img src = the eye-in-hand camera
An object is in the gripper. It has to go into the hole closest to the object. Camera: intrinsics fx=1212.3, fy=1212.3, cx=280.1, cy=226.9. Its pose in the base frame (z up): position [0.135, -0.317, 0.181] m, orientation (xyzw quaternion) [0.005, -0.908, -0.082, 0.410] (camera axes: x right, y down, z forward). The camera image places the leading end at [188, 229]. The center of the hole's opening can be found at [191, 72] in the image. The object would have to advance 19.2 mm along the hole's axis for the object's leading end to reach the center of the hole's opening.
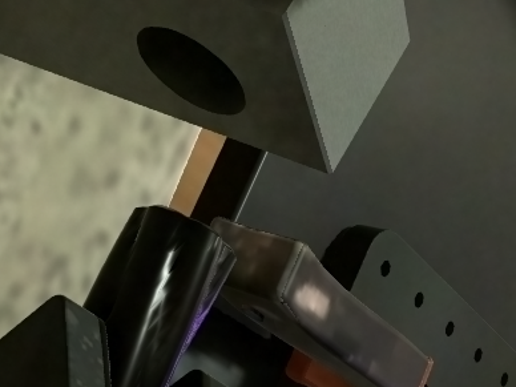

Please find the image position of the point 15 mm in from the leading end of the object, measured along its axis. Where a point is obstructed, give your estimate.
[137, 324]

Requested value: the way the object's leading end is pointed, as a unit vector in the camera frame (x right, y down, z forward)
[0.43, -0.85, 0.30]

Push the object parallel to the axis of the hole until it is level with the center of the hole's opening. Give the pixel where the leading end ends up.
[255, 121]

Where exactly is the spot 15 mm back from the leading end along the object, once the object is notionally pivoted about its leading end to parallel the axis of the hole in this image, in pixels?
[131, 319]

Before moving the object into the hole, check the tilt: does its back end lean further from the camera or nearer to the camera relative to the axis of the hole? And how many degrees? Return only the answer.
3.1° further

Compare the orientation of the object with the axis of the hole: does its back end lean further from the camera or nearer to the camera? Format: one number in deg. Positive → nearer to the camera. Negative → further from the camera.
-3.1

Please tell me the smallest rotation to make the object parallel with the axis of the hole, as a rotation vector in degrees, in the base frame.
[0, 0, -5]

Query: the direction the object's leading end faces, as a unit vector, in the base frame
[-0.56, -0.83, 0.00]

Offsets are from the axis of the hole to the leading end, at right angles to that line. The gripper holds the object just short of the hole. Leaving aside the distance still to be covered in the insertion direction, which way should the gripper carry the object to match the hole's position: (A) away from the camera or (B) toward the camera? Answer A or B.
B

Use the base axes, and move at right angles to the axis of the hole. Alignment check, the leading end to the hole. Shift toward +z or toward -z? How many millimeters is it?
5.9 mm -z

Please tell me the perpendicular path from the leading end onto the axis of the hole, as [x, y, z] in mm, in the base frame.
[7.8, -6.3, -5.9]
